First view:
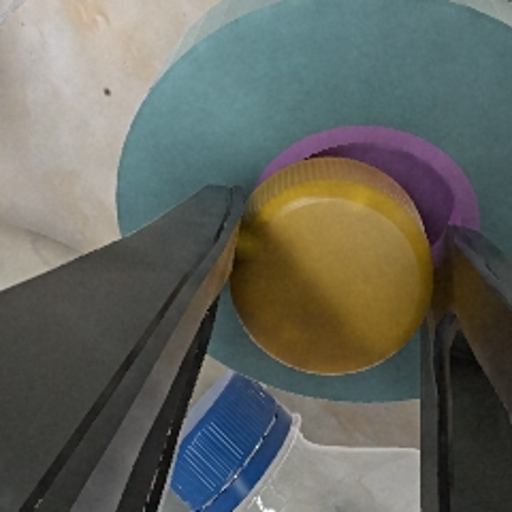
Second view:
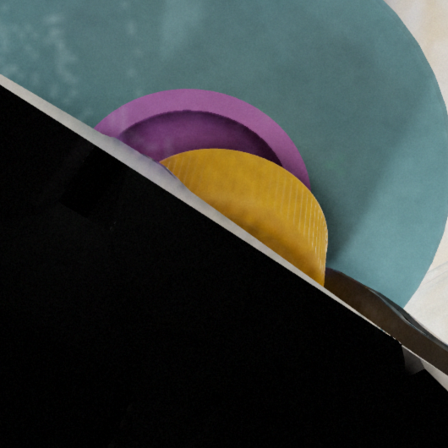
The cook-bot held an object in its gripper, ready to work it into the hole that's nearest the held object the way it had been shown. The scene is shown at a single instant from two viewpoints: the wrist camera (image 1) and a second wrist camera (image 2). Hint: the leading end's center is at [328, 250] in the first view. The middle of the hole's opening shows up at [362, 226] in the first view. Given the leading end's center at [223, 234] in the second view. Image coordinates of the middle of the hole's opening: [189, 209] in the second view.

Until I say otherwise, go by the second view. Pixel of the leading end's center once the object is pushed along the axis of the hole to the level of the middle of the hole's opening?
[222, 218]
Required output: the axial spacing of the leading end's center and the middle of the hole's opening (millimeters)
5
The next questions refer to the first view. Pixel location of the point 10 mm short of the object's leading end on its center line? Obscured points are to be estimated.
[331, 280]
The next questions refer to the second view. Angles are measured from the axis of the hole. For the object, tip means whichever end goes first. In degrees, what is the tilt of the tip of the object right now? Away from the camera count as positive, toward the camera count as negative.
-13°
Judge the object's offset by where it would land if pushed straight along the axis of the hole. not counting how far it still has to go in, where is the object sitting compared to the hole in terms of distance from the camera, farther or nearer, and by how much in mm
farther, 2 mm
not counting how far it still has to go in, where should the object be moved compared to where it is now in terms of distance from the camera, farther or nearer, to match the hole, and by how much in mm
nearer, 2 mm
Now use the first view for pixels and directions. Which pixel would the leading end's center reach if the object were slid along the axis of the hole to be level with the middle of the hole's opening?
[329, 228]
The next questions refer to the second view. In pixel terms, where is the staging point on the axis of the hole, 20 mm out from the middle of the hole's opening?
[186, 279]
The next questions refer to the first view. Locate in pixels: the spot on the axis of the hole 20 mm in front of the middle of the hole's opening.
[365, 319]
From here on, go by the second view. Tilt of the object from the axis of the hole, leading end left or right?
right
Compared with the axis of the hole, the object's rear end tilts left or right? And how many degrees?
10° left
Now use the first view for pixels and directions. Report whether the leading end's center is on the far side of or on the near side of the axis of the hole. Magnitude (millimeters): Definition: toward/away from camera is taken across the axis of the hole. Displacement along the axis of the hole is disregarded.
1 mm to the far side
